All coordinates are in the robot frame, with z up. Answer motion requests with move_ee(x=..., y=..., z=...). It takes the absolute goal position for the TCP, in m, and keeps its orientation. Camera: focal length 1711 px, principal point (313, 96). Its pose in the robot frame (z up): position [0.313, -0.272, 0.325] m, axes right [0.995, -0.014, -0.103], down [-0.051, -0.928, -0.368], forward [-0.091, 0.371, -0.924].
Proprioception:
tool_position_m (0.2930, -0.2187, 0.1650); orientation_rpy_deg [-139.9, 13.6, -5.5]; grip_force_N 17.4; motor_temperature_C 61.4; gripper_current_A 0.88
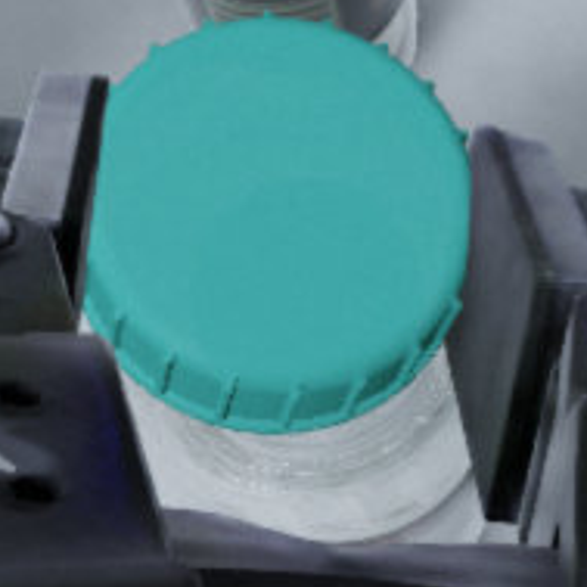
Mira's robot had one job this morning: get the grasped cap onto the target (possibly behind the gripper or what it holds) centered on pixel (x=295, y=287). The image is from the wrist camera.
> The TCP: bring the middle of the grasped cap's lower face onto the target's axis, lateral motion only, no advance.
move_ee(x=0.2935, y=-0.2189, z=0.1650)
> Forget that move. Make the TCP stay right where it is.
move_ee(x=0.2930, y=-0.2187, z=0.1650)
